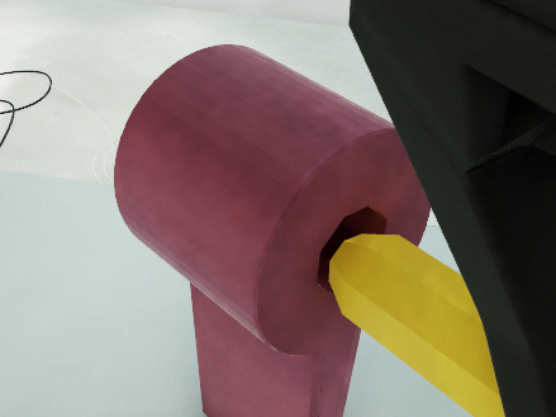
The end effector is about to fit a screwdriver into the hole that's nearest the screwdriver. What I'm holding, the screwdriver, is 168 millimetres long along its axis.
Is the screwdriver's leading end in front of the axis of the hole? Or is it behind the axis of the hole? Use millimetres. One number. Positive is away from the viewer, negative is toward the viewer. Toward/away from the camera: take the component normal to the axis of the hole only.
0.0

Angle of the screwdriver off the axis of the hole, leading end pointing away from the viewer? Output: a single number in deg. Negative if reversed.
7

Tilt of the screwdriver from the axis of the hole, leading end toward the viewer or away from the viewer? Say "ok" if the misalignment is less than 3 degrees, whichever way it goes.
away

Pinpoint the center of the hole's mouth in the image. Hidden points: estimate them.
[352, 250]

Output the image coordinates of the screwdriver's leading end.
[350, 261]

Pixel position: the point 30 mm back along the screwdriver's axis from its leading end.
[463, 340]

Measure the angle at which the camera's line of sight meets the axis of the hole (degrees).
59 degrees

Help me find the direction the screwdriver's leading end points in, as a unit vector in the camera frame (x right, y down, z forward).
[-0.65, -0.51, 0.56]

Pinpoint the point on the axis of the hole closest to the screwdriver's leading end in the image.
[356, 253]

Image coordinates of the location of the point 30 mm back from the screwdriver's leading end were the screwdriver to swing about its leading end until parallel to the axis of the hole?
[470, 343]

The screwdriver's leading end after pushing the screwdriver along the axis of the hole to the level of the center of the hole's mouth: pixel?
[347, 258]

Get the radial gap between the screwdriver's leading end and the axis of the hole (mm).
1.9 mm
